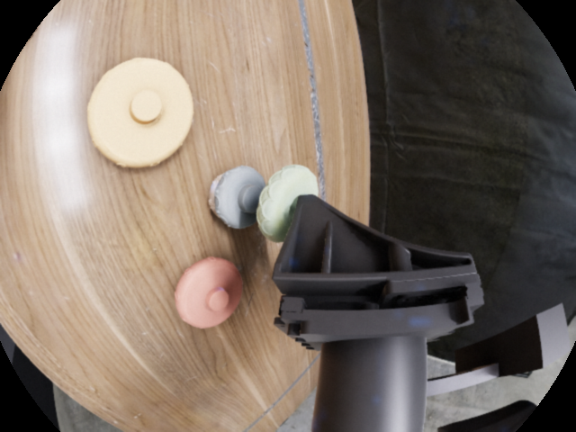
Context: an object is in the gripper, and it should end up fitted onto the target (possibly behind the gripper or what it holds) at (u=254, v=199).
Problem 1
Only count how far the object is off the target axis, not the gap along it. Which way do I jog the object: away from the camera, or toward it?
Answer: toward
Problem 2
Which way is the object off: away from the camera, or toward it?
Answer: away
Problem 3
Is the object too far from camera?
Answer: Yes
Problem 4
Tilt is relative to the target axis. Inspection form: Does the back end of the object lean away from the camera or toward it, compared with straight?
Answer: The back end leans 4° away from the camera.
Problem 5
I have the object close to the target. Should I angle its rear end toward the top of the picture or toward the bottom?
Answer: Top
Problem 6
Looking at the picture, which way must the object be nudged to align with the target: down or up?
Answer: Down
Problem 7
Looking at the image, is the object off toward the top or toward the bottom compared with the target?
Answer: It's off toward the top of the image.
